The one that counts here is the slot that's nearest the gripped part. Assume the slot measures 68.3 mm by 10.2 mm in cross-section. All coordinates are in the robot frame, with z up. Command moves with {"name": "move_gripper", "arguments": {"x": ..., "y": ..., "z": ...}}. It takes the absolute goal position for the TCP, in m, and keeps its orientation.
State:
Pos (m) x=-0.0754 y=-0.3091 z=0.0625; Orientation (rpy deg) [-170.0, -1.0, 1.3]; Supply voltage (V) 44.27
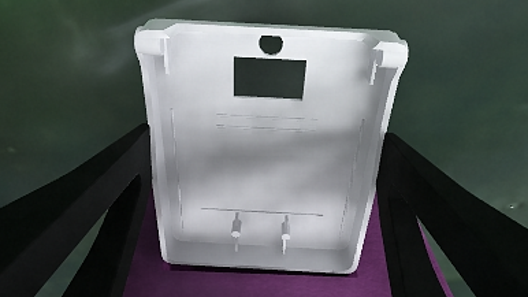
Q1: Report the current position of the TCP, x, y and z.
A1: x=-0.0754 y=-0.3091 z=0.0625
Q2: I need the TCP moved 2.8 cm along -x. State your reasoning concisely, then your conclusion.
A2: Now at x=-0.0754 y=-0.3091 z=0.0625
Move by x=-0.0280 y=0.0000 z=0.0000
x: -0.0754 - 0.0280 = -0.1034
y: -0.3091 + 0.0000 = -0.3091
z: 0.0625 + 0.0000 = 0.0625
Answer: {"name": "move_gripper", "arguments": {"x": -0.1034, "y": -0.3091, "z": 0.0625}}
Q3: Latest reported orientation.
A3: [-170.0, -1.0, 1.3]
